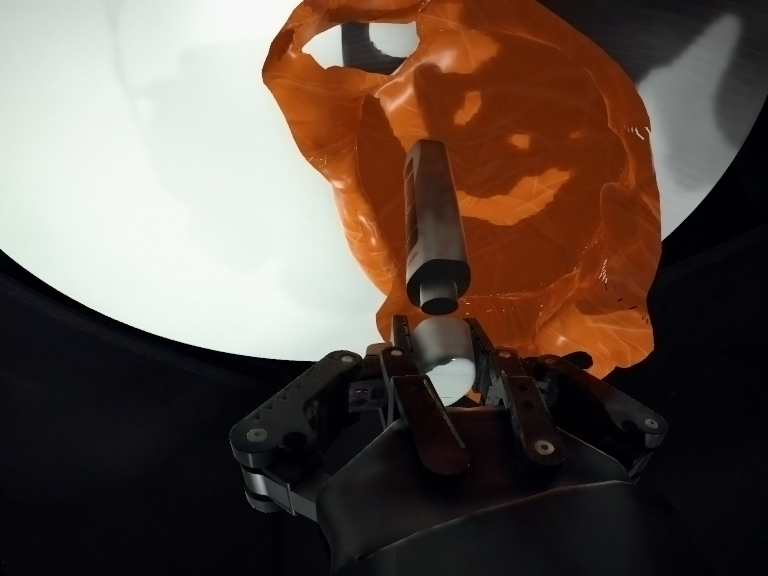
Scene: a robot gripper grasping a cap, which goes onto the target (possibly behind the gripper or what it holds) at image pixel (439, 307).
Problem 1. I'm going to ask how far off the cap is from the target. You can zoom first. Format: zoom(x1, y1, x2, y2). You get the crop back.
zoom(350, 240, 520, 410)
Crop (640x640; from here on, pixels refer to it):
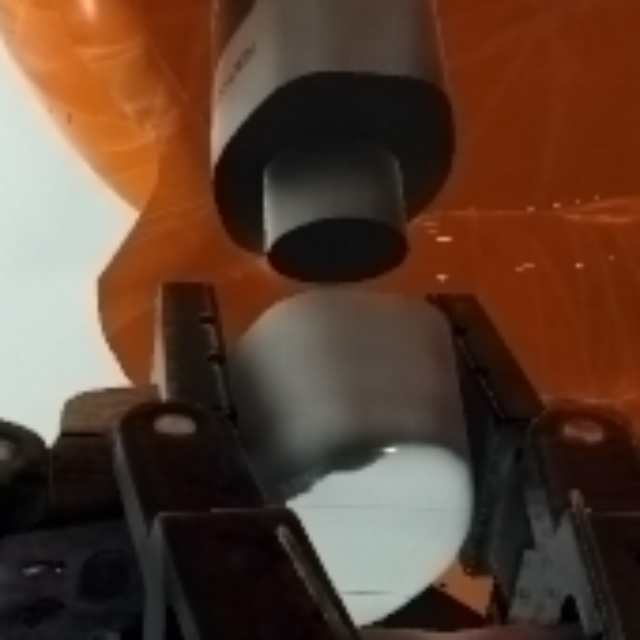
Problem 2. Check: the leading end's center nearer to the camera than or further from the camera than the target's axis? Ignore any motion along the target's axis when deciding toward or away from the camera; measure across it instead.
Further
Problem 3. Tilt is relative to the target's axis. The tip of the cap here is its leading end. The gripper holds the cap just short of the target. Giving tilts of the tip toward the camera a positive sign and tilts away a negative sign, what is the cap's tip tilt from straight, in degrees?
-13°
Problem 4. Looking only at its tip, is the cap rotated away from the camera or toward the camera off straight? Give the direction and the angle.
Away from the camera, 13°
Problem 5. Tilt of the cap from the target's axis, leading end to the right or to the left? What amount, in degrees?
Left, 2°
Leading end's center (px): (325, 406)
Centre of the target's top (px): (338, 254)
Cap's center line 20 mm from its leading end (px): (338, 545)
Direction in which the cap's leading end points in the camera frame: [0.02, -0.70, 0.71]
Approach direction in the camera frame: [0.02, -0.85, 0.53]
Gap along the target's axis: 17 mm
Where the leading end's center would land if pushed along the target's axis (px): (318, 284)
